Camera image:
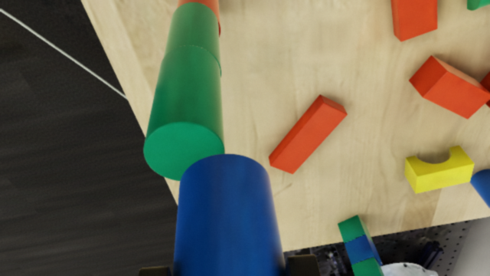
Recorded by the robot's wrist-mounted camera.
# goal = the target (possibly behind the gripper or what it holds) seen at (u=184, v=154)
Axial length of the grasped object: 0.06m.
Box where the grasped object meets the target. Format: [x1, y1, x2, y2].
[60, 6, 330, 276]
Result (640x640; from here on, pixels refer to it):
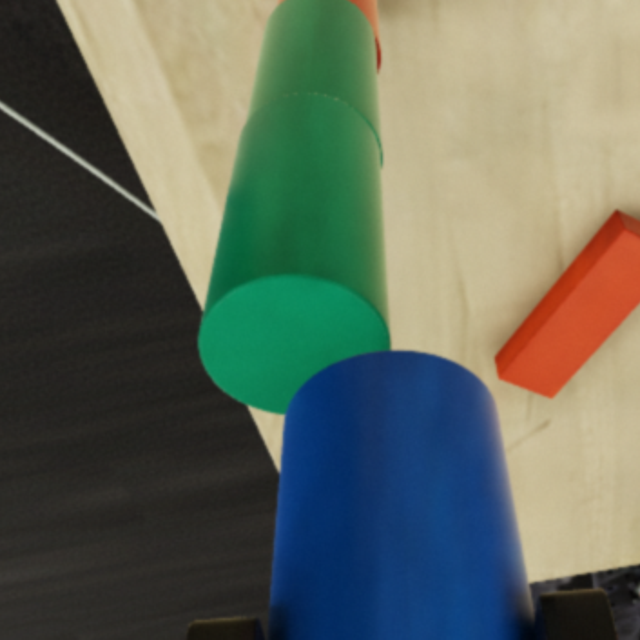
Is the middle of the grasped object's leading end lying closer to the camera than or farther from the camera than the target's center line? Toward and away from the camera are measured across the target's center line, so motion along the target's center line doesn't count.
closer
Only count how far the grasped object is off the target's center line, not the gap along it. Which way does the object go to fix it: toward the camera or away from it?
Away from the camera, 2.8 mm.
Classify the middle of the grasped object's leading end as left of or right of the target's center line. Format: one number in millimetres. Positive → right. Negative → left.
13.9
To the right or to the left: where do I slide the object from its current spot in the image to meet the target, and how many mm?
To the left, 13.9 mm
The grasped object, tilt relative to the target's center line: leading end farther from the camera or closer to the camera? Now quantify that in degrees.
closer, 1 degree
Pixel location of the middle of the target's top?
[296, 351]
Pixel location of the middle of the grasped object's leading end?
[392, 425]
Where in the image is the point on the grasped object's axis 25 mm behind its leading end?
[400, 589]
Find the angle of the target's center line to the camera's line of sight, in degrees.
43 degrees
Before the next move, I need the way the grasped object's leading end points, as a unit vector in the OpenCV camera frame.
[-0.08, -0.65, 0.75]
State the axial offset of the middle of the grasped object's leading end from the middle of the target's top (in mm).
18.0 mm
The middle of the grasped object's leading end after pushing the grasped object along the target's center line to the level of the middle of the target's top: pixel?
[387, 338]
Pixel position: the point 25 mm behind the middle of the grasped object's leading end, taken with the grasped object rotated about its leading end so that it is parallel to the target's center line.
[401, 588]
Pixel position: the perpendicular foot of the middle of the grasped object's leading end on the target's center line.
[290, 440]
